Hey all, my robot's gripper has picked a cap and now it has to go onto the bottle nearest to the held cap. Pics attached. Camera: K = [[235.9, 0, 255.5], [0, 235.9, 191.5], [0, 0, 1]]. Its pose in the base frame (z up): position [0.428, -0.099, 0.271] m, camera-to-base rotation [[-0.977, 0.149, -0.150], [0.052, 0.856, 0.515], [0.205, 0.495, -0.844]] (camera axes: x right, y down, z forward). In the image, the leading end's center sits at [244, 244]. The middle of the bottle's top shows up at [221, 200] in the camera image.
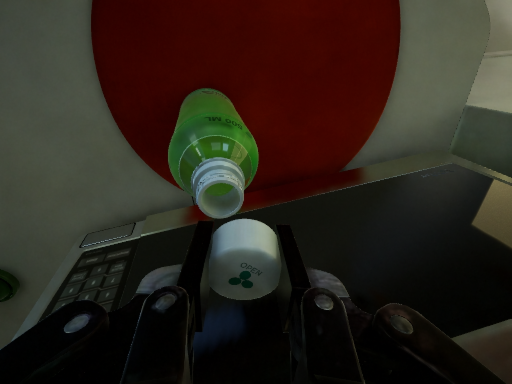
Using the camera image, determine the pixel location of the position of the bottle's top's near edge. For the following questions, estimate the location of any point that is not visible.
[216, 179]
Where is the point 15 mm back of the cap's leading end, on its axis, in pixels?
[244, 271]
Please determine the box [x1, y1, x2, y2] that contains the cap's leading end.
[210, 217, 278, 268]
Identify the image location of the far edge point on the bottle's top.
[225, 218]
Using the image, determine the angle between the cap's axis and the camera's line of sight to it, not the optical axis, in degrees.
42°
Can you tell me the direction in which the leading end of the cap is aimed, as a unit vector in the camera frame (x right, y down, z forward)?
[-0.03, -0.50, 0.87]
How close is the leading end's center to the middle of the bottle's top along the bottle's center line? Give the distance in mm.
31.8 mm
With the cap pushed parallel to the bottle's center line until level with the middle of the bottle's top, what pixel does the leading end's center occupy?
[235, 205]
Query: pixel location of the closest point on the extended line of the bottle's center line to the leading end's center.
[227, 239]
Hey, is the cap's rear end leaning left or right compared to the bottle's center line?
left
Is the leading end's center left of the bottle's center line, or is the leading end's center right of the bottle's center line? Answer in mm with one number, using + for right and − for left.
+6.9
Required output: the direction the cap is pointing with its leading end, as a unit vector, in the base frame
[-0.17, 0.02, -0.99]
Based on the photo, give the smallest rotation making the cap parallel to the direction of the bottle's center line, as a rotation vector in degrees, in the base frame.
[-1, -10, 0]
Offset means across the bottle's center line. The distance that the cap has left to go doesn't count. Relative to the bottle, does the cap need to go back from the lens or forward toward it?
Forward toward the lens, 5.3 mm.
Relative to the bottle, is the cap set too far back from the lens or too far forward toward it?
Too far back from the lens, 5.3 mm.
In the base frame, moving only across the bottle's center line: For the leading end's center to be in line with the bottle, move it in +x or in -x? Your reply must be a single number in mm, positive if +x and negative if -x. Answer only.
+7.2
